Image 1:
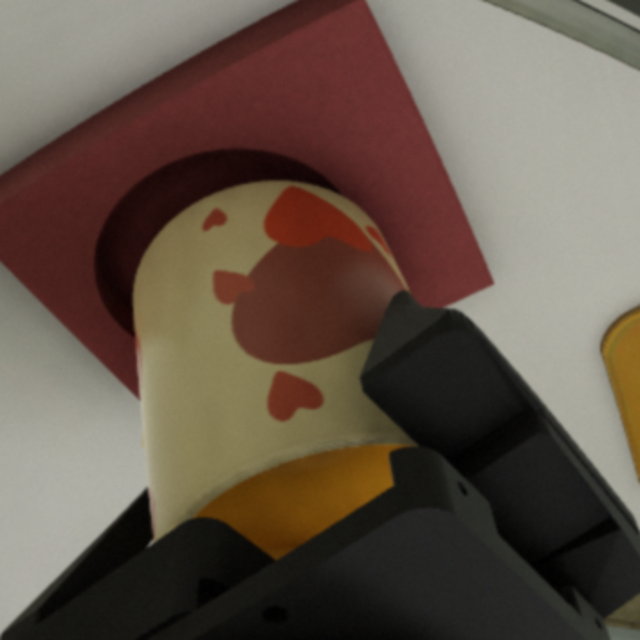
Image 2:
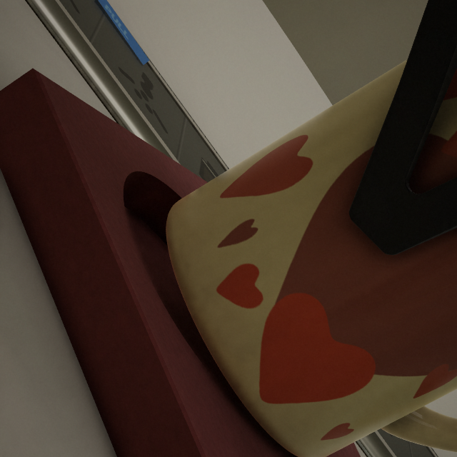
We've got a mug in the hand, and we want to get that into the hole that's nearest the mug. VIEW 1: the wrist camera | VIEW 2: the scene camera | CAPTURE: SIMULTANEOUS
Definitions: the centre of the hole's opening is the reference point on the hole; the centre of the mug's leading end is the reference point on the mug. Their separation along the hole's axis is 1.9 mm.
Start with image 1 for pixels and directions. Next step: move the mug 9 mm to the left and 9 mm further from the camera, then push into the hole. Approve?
No. That move goes the wrong way. Shift the mug 9 mm to the left and 9 mm nearer to the camera. Then push it straight in.
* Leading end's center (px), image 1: (262, 285)
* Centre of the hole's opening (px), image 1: (228, 265)
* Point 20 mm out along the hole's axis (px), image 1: (236, 307)
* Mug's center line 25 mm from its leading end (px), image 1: (276, 340)
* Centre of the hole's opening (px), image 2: (212, 297)
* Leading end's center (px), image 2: (242, 332)
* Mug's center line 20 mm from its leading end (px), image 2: (304, 297)
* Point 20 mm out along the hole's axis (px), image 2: (272, 259)
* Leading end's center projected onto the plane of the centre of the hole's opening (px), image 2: (236, 336)
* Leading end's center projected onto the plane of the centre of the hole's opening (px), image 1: (261, 281)
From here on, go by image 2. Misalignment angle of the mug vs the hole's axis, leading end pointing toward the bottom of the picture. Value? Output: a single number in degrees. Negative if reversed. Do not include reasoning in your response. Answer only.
-2
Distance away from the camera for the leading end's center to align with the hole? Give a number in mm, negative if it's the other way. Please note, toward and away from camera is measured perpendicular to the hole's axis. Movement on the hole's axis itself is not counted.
0
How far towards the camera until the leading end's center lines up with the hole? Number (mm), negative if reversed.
0
